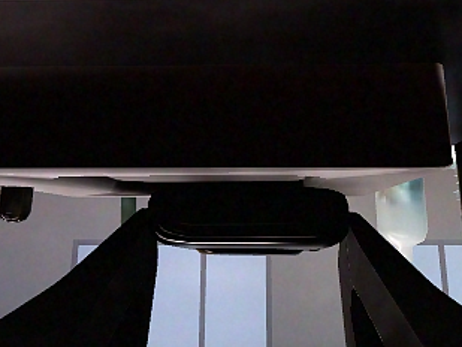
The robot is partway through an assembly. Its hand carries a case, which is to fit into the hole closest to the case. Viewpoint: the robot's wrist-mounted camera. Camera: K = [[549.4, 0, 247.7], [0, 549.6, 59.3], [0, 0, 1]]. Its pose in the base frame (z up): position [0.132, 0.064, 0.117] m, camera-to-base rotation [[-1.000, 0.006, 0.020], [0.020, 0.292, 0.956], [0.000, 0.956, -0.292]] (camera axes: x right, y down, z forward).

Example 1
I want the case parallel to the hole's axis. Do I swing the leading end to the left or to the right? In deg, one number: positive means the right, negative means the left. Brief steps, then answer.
Leading end at [250, 198]
10 mm back along its center line: [249, 247]
If it were straight, that would be at [250, 247]
The difference has a component of 0.7 px to the left
At about 4.7 px/mm, that's 0.7 / 4.7 = 0.1 mm
Its back end leans asin(0.1 / 10) = 1° that way, so its leading end points to the right
Answer: -1

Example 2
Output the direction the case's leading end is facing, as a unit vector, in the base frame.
[-0.01, 0.06, -1.00]

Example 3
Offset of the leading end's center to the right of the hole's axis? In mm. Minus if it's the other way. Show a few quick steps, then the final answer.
Leading end at [250, 198], hole at [201, 187]
Gap along the axis ≈ 2.0 mm
Pushed straight in, it lands at [250, 189]
Its miss has a component of 48.9 px to the right
Scale that way ≈ 4.7 px/mm
Offset = 48.9 / 4.7 = 10.4 mm
Answer: 10.4

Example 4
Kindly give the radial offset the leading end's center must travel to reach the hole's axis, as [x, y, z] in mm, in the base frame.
[10.0, -7.5, 0.0]

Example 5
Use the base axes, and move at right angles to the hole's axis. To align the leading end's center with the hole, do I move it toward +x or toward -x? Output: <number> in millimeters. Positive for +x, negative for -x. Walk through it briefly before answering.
Move to the right ≈ -10.4 mm, along [-1.00, 0.06, 0.00]
Move further from the camera ≈ -6.8 mm, along [0.06, 1.00, 0.00]
x: -10.4 × -1.0 + -6.8 × 0.06 = 10.0 mm
Answer: 10.0

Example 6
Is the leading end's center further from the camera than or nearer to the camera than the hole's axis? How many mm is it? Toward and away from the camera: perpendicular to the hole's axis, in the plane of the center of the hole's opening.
Unclear from this view: probably between 2.0 mm further and 18.0 mm further. A closer look or another angle would help.

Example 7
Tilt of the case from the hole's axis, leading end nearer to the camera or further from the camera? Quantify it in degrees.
3° further

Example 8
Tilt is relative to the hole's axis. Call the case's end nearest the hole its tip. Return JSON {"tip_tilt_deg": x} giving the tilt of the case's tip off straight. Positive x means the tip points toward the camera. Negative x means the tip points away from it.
{"tip_tilt_deg": -3}
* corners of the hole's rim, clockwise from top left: [36, 176], [331, 175], [308, 194], [118, 194]
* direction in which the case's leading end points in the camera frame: [0.01, -0.94, 0.35]
